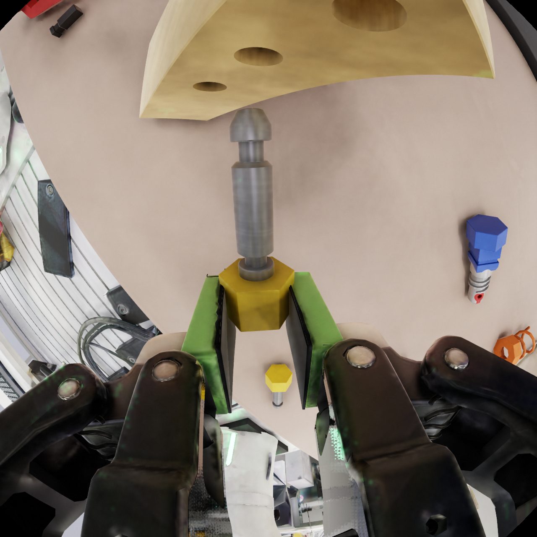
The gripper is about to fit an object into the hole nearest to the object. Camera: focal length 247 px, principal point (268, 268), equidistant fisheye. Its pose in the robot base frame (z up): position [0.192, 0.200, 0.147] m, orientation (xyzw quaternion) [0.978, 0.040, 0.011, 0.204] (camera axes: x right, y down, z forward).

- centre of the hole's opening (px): (258, 57)
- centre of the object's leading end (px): (249, 109)
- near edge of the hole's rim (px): (259, 47)
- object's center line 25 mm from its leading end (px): (253, 210)
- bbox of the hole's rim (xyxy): [233, 47, 283, 66]
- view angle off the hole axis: 64.8 deg
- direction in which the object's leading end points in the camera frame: [-0.02, -0.87, -0.49]
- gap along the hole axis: 12.9 mm
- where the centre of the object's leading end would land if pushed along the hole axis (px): (254, 61)
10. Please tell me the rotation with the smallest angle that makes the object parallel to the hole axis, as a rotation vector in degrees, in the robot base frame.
[-6, 0, -6]
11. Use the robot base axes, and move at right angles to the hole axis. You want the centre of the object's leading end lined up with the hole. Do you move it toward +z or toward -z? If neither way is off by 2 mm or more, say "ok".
+z
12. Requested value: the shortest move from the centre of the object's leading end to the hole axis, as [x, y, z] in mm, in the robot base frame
[0.9, 0.0, 2.8]
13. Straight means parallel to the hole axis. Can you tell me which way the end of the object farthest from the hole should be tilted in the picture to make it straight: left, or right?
Left
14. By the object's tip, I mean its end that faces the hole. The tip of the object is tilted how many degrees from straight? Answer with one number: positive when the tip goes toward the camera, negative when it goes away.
+5.4°
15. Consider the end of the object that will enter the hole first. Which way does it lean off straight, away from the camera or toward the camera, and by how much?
Toward the camera, 5.4°
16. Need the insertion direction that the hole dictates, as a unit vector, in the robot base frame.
[0.00, 1.00, 0.00]
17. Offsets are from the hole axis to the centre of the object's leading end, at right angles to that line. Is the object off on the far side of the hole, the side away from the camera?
Yes
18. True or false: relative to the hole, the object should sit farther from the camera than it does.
False
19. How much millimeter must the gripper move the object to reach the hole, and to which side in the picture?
0.7 mm to the right
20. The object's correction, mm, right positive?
0.7 mm
